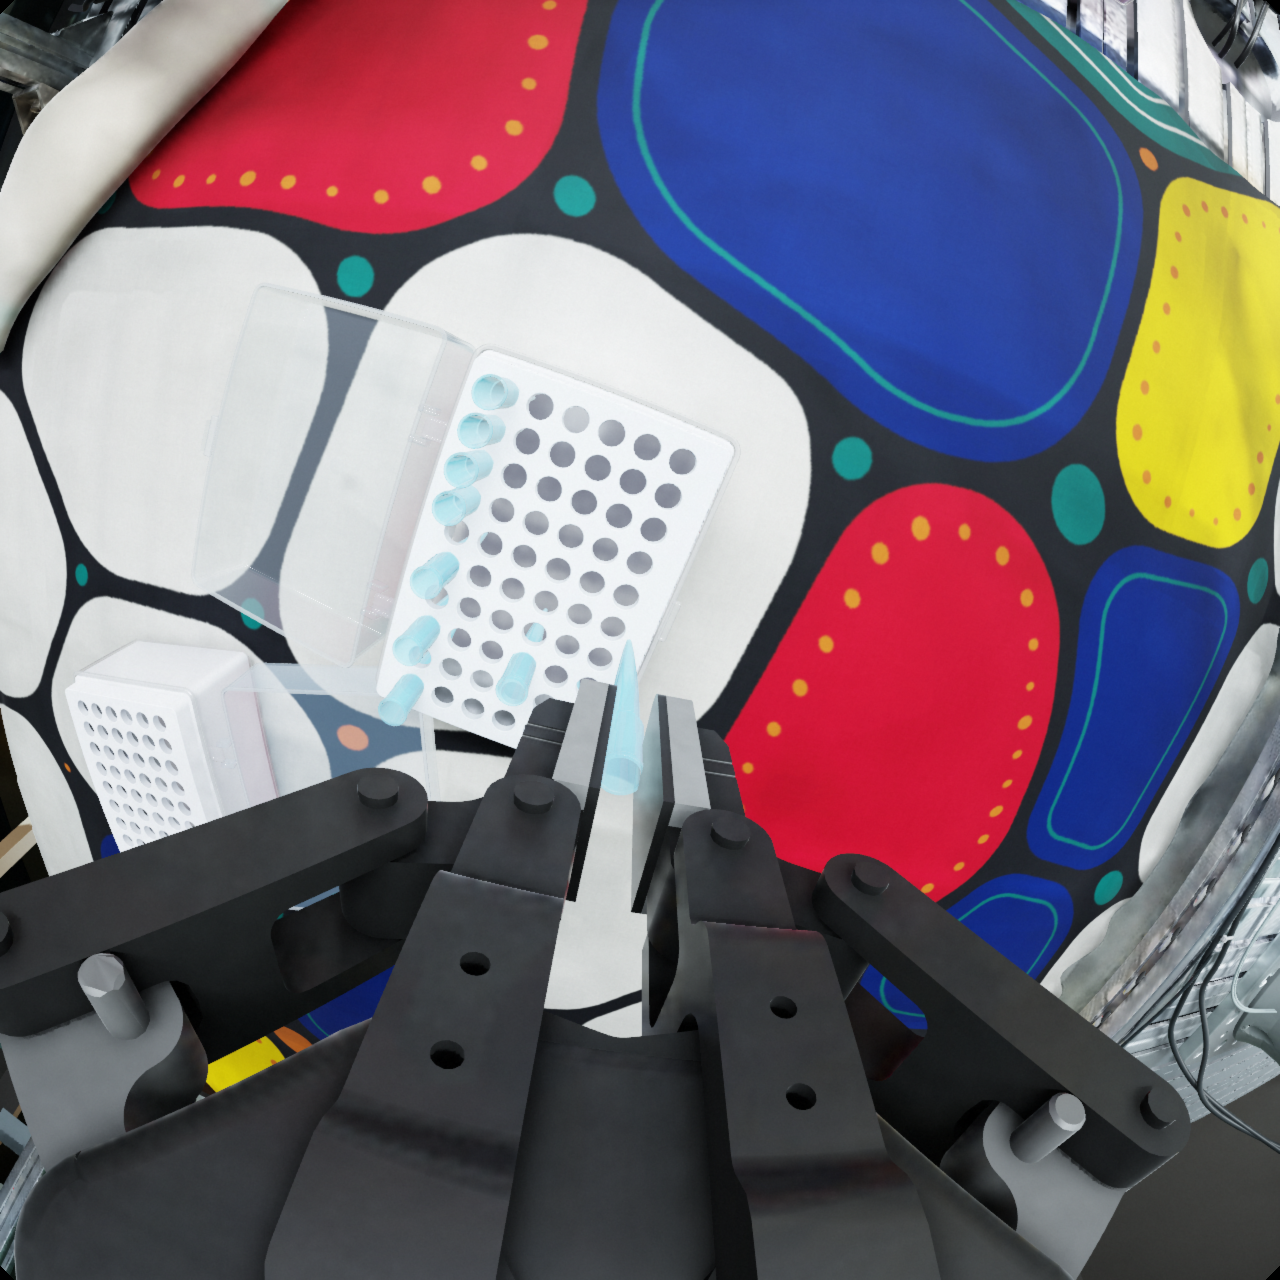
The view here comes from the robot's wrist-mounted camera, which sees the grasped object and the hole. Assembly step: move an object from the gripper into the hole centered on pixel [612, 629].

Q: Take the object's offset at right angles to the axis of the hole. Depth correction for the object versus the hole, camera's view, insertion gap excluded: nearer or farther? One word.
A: nearer

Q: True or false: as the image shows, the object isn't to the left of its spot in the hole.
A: True

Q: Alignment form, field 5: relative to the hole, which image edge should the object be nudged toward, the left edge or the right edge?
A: Left edge
